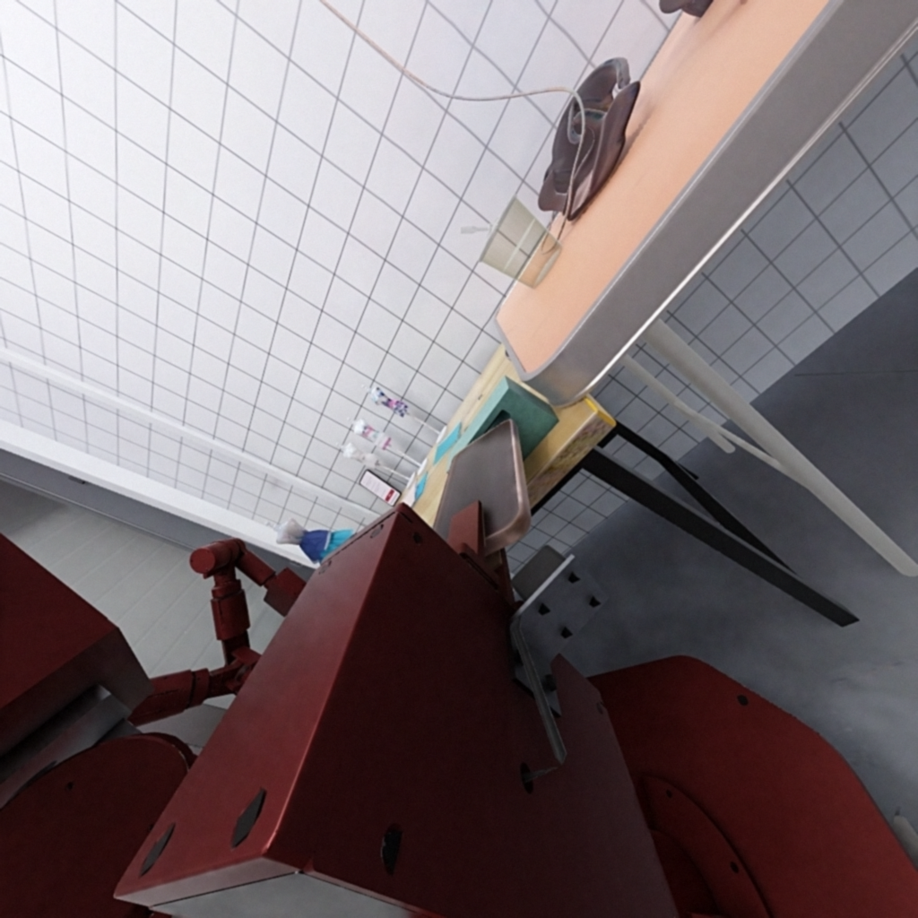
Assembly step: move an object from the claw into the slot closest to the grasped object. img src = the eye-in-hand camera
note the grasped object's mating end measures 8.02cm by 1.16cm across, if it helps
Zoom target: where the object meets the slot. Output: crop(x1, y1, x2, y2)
crop(400, 360, 580, 540)
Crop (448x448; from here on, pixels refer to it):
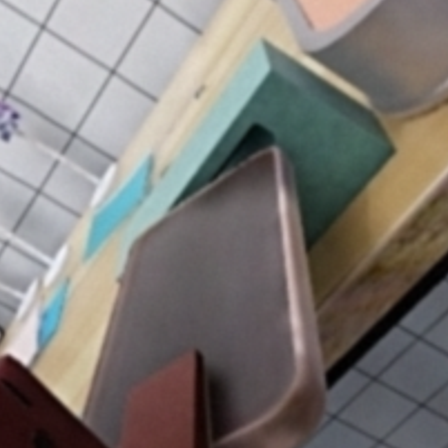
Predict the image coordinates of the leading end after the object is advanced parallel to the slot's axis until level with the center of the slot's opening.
[208, 195]
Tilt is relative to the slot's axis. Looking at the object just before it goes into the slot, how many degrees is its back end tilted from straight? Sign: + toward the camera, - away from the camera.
+4°
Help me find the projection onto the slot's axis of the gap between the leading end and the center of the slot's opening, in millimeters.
2.3
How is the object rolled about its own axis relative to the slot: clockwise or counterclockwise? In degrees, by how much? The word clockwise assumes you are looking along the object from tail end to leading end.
19 deg clockwise
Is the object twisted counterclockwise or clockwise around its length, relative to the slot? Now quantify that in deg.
19 deg clockwise
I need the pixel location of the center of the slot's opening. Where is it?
[211, 202]
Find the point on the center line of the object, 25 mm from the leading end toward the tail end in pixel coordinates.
[205, 224]
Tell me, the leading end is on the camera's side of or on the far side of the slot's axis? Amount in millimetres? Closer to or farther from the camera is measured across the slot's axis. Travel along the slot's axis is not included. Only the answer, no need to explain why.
3.2 mm to the camera's side
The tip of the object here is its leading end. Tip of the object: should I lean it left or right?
Left.
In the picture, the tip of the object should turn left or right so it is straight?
left
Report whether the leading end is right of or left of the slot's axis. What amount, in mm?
1.2 mm left
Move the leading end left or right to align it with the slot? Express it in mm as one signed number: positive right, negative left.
1.2
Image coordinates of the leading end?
[208, 198]
